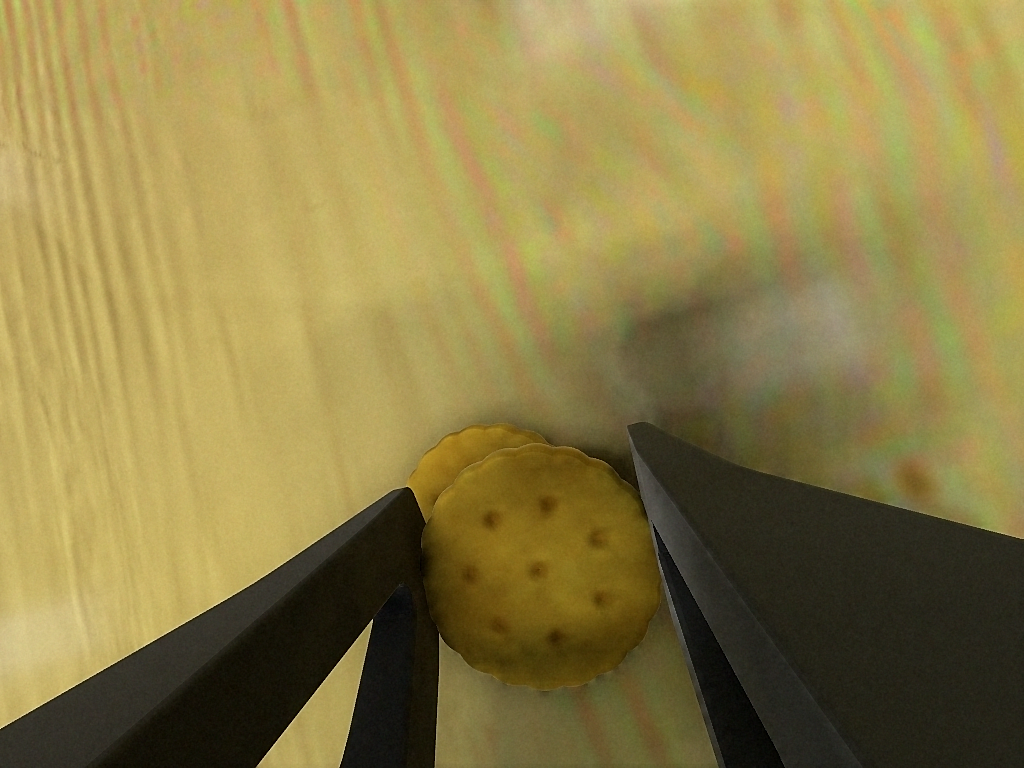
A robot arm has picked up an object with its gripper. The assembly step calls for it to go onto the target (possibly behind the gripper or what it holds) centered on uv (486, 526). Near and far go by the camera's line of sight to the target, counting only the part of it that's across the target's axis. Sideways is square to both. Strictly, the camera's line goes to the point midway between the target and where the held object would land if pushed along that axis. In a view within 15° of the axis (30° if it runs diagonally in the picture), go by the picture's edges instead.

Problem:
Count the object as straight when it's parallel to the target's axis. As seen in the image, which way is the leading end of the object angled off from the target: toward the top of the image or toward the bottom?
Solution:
top

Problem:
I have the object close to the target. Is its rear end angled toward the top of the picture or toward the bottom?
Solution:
Bottom

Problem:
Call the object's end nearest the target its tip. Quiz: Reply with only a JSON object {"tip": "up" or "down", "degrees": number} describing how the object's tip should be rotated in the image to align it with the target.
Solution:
{"tip": "down", "degrees": 11}

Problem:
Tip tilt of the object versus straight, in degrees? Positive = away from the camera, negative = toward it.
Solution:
+10°

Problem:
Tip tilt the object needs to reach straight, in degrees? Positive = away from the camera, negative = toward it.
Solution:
-10°

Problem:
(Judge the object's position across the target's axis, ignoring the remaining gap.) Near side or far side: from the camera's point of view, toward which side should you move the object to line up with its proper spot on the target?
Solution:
Far side

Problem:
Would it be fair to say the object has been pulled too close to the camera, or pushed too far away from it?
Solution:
pulled

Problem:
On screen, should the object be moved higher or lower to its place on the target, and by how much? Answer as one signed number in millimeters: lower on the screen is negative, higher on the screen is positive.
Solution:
+8.5 mm

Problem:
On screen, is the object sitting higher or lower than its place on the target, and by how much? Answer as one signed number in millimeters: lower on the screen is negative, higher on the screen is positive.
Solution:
-8.5 mm

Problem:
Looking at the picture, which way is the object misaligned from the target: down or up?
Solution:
Down
